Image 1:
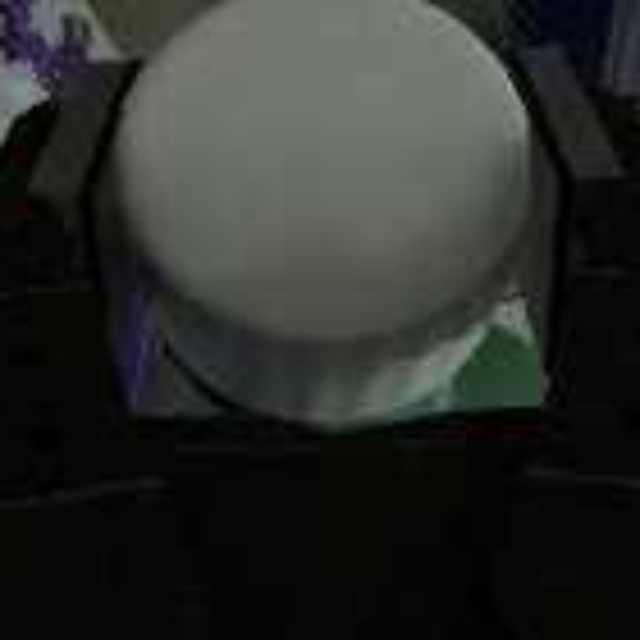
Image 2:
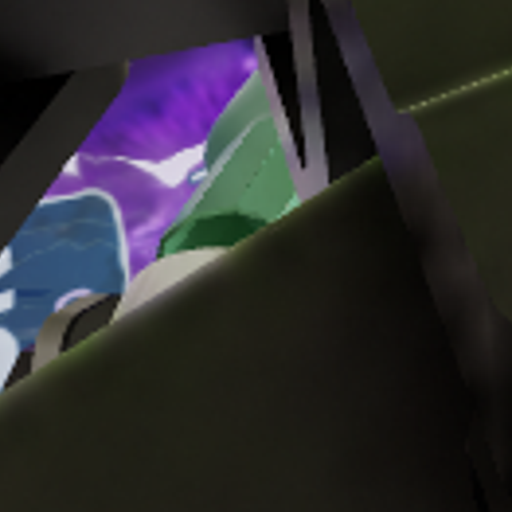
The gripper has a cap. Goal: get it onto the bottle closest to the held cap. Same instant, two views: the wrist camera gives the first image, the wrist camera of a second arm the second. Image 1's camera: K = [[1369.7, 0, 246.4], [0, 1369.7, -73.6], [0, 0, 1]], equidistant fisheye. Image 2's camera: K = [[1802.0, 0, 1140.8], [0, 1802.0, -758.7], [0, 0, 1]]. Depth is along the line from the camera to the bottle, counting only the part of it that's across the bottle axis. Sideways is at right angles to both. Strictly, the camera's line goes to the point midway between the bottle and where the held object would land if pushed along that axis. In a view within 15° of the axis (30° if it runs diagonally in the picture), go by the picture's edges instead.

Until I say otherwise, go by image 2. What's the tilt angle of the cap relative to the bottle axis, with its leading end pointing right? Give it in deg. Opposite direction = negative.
-10
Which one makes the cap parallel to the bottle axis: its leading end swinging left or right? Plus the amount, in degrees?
right, 10 degrees
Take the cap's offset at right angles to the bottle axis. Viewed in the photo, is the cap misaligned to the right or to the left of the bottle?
Right
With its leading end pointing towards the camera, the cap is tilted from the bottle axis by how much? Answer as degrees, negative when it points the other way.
9
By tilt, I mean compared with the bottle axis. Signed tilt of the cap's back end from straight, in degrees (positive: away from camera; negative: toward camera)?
+9°
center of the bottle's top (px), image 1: (303, 291)
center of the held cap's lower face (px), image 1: (324, 257)
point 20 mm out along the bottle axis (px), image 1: (291, 202)
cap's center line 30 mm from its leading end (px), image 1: (326, 160)
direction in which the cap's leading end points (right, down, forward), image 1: [0.04, 0.54, 0.84]
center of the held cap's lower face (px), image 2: (232, 310)
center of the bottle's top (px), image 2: (237, 281)
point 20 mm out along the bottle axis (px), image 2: (188, 357)
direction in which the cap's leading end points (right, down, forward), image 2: [-0.04, -0.44, 0.90]
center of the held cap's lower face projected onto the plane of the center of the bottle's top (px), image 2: (251, 281)
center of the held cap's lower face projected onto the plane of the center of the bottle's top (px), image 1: (327, 290)
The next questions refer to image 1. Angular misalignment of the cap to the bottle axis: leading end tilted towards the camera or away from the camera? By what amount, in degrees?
away, 13 degrees
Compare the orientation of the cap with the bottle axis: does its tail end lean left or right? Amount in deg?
right, 2 degrees
